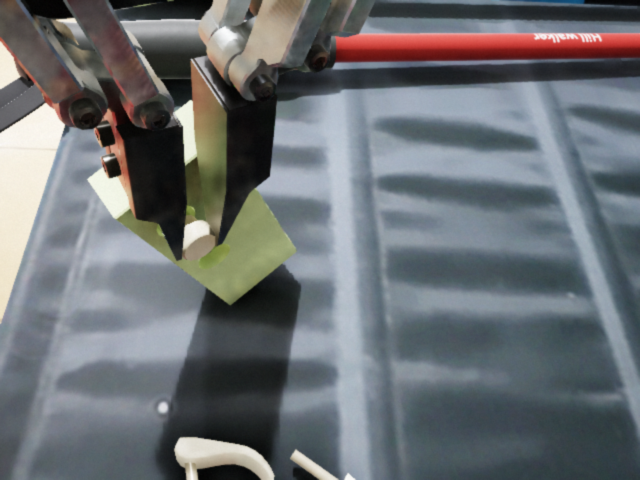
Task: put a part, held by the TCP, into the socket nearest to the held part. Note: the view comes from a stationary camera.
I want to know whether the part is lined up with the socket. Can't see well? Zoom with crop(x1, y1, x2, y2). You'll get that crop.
crop(120, 160, 220, 260)
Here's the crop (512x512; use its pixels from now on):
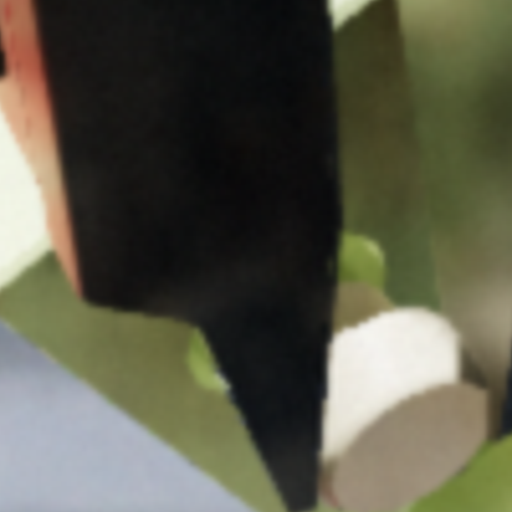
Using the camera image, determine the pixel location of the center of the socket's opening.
(288, 314)
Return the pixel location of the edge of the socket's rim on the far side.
(324, 361)
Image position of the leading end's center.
(326, 331)
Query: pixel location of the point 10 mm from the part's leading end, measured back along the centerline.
(413, 449)
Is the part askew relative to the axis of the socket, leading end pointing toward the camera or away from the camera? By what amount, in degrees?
away, 1.1 deg
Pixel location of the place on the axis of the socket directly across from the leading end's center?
(328, 367)
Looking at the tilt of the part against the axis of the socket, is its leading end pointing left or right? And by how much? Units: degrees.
right, 0.1 deg
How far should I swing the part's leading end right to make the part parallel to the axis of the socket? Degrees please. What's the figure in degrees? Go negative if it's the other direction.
-0.1
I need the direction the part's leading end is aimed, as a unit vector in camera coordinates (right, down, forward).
[-0.60, -0.69, 0.40]
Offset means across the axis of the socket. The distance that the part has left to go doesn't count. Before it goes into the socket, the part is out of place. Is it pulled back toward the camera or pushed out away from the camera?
Pulled back
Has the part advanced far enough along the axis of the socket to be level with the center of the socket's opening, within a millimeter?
no
